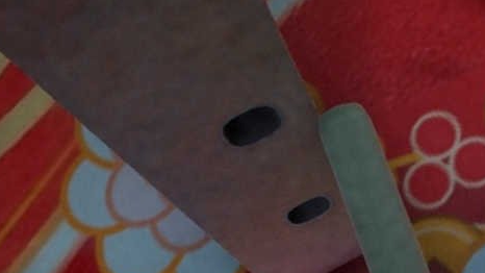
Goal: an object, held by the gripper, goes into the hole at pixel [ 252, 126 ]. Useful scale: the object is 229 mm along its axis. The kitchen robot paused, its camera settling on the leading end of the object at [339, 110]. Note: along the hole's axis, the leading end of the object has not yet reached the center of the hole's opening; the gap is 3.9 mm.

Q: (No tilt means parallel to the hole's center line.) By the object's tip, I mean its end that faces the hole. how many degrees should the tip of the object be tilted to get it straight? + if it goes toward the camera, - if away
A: -2°

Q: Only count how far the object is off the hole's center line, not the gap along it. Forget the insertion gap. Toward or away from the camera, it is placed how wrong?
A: Too much toward the camera

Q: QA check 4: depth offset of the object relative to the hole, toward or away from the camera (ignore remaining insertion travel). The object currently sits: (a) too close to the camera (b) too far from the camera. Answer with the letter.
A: a

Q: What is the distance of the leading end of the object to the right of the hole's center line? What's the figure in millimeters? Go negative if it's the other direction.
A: 9.7

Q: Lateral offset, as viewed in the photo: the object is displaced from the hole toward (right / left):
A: Right

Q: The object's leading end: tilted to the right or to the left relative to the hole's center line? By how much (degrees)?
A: right, 7°

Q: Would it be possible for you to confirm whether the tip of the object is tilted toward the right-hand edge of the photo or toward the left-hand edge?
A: It is tilted toward the right-hand edge.

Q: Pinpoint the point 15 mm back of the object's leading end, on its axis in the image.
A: [383, 227]

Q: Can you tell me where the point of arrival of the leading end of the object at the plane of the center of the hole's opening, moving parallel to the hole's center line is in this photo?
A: [325, 84]
